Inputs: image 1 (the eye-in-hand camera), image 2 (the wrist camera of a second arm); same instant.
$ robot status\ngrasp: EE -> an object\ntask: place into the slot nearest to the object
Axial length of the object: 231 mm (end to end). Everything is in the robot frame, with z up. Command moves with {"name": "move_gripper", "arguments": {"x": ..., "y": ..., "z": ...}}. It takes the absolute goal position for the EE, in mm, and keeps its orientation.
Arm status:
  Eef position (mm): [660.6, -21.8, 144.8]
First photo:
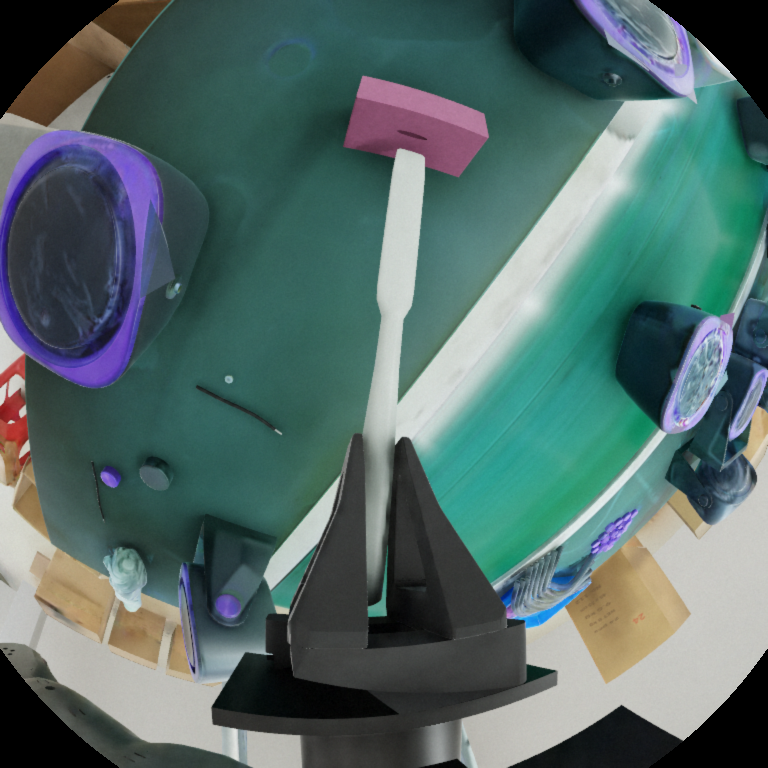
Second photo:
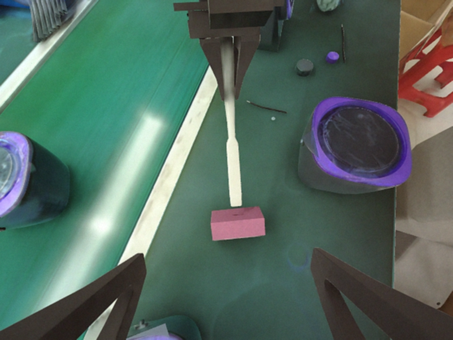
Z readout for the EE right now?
144.8
